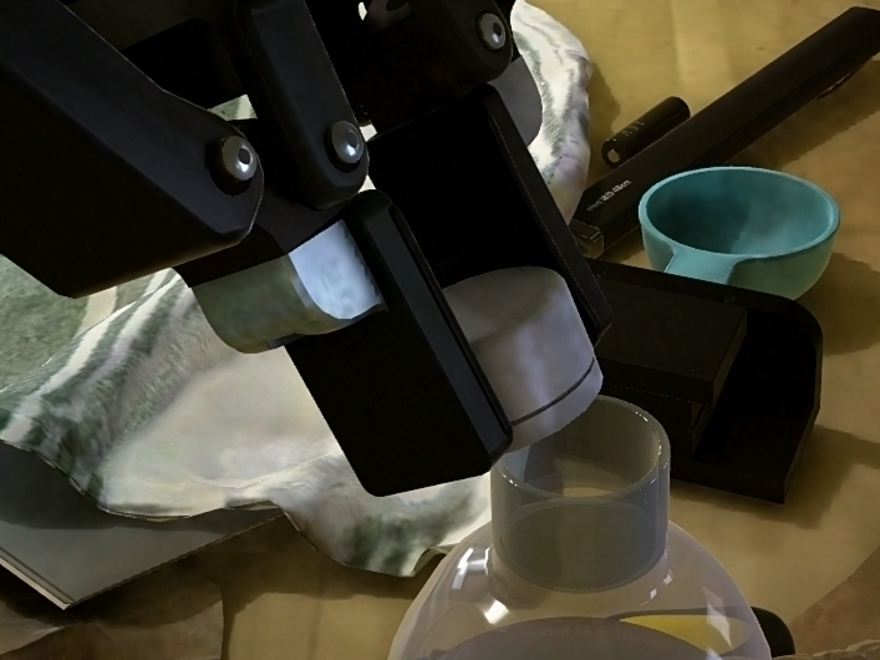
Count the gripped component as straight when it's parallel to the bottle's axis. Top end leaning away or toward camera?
away
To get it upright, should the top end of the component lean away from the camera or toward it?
toward
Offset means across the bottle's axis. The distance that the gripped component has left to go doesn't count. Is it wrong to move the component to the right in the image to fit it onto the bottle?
No
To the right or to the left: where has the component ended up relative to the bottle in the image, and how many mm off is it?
To the left, 9.6 mm
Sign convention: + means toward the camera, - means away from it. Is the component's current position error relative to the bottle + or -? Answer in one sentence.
The error is +.
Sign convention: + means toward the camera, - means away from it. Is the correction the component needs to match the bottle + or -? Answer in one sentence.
The correction is -.
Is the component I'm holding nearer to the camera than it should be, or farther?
It's nearer than it should be.
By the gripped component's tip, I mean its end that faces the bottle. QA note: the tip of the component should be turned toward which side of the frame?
Left
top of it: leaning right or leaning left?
left
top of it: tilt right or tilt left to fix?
right
